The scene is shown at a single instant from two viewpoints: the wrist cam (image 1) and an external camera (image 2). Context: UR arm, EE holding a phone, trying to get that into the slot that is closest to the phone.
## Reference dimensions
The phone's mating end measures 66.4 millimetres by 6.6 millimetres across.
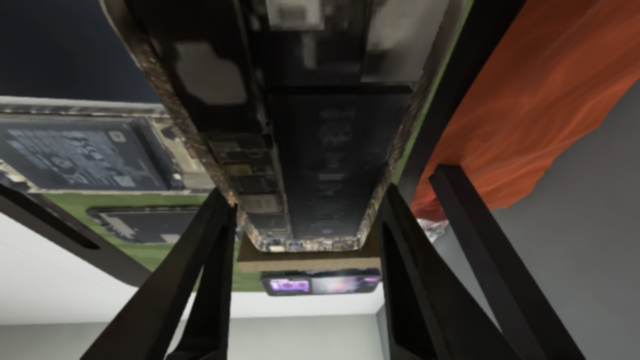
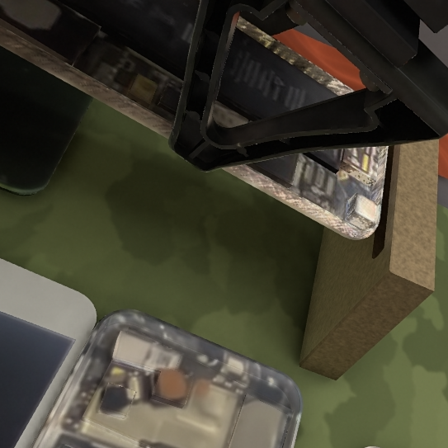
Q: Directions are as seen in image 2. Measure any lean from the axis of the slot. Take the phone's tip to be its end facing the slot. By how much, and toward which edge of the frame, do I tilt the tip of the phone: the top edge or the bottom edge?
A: 5° toward the top edge

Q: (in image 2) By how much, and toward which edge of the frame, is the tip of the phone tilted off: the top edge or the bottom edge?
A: 5° toward the bottom edge

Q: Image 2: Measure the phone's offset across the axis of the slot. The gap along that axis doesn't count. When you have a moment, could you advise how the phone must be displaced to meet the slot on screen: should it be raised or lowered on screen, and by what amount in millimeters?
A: Lowered, 1 mm

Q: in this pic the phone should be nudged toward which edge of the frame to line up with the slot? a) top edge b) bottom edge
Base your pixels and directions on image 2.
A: b

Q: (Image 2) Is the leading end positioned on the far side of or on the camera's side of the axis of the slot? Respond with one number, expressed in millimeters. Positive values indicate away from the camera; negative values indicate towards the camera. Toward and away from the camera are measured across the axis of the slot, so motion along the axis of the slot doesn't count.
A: -1

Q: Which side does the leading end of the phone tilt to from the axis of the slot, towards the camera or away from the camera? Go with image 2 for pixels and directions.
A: away

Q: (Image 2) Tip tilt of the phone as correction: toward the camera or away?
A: As correction, the tip should be tilted 4° toward the camera.
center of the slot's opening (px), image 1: (310, 246)
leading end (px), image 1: (310, 247)
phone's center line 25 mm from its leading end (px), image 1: (308, 231)
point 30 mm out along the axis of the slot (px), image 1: (308, 222)
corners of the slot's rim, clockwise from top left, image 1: (259, 242), (360, 239), (362, 250), (257, 253)
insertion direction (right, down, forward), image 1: [0.00, 0.68, 0.73]
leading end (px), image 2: (381, 178)
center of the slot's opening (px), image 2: (385, 184)
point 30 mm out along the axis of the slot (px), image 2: (308, 147)
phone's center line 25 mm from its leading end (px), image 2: (322, 142)
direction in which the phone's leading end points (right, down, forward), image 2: [0.82, 0.44, 0.36]
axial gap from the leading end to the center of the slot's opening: 2 mm
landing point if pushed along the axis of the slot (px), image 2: (387, 181)
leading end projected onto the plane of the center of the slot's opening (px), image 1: (310, 248)
